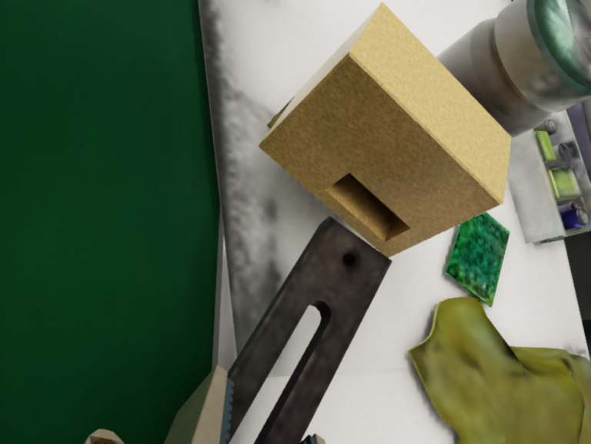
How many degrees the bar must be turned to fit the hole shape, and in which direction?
10° clockwise
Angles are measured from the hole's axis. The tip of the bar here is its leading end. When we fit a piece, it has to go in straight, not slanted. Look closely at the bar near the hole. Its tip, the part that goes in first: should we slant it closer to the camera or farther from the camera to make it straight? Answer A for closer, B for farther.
B
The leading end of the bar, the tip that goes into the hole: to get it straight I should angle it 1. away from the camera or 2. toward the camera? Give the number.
1
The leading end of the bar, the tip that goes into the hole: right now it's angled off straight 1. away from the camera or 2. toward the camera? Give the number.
2
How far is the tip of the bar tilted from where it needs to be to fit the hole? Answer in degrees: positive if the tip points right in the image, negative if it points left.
+7°
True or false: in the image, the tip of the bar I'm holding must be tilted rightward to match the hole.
False
